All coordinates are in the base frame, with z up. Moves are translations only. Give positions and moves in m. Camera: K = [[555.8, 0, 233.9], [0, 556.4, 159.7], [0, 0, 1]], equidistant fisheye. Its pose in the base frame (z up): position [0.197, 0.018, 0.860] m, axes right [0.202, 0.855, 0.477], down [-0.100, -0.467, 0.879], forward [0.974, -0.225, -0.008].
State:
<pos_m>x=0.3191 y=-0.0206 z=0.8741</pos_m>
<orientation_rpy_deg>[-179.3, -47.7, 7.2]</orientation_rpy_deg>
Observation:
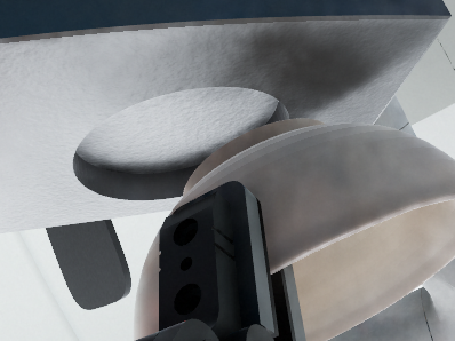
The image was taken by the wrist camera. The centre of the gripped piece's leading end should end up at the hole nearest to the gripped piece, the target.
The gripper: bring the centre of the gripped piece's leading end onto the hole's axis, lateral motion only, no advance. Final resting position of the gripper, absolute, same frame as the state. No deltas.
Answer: x=0.3167 y=-0.0449 z=0.8701

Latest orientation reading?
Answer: [-179.3, -47.7, 7.2]
